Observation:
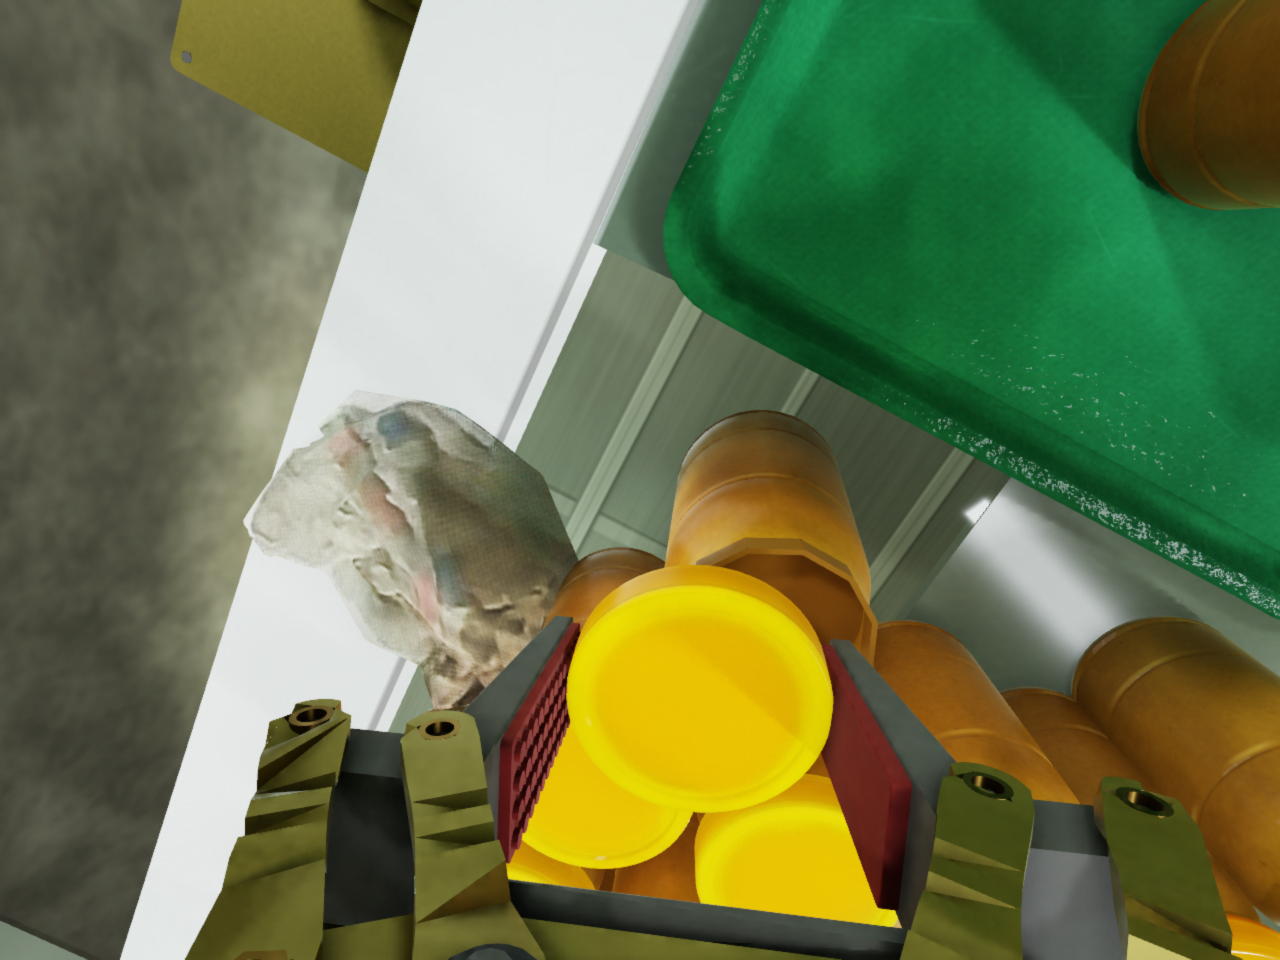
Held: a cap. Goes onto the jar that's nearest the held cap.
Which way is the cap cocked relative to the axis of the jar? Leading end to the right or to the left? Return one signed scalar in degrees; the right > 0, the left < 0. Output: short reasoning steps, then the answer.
Leading end at (697, 679)
10 mm back along its center line: (696, 707)
If it were straight, that would be at (697, 706)
The difference has a component of 0.6 px to the left
At about 4.58 px/mm, that's 0.6 / 4.58 = 0.1 mm
Its back end leans asin(0.1 / 10) = 1° that way, so its leading end points to the right
Answer: 1
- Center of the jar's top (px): (770, 643)
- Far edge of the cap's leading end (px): (709, 780)
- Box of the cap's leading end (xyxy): [574, 564, 826, 780]
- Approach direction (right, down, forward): [0.10, -0.29, 0.95]
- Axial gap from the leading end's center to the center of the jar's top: 12.6 mm
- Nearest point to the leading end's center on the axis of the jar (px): (776, 673)
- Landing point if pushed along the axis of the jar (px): (697, 649)
